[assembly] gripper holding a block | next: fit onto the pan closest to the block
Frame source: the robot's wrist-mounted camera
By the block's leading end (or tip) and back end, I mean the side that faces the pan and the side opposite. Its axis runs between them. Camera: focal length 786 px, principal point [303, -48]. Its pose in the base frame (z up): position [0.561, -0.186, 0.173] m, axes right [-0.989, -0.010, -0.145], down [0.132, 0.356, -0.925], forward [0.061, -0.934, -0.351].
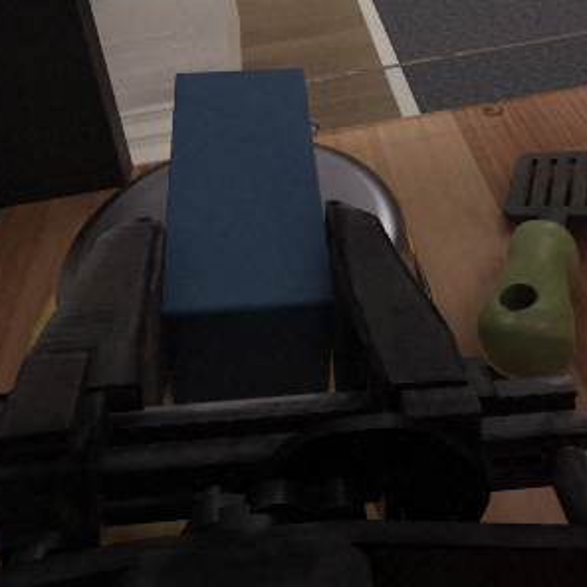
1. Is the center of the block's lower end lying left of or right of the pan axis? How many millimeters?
3 mm right
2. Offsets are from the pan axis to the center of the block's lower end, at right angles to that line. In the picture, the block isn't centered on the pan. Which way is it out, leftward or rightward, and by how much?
Rightward, 3 mm
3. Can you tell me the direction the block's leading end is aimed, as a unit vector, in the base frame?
[0.16, -0.21, -0.96]
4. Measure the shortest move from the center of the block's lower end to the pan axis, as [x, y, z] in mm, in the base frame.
[8.6, -24.8, 0.0]
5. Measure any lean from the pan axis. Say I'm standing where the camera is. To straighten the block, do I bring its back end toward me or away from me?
Away
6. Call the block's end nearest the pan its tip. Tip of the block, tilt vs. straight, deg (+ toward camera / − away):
-14°
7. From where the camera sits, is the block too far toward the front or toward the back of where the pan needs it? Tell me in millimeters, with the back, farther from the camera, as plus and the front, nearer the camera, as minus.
-26 mm
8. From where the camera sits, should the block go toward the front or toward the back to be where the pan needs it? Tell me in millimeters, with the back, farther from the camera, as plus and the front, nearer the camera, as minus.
+26 mm
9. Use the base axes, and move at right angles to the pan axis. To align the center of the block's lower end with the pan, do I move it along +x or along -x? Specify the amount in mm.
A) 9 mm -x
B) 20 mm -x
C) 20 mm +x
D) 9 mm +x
D
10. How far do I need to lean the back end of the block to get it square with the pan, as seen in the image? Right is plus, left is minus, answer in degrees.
-6°
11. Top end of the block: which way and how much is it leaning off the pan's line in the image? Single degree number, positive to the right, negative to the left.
6°
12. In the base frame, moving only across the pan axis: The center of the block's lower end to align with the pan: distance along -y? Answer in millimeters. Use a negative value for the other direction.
25
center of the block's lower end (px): [246, 261]
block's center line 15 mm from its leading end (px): [245, 216]
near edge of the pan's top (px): [256, 363]
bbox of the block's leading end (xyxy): [172, 153, 329, 407]
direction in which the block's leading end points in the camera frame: [-0.02, 0.84, 0.54]
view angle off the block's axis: 36 deg
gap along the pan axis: 12 mm
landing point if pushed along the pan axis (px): [255, 302]
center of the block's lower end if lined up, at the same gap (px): [220, 193]
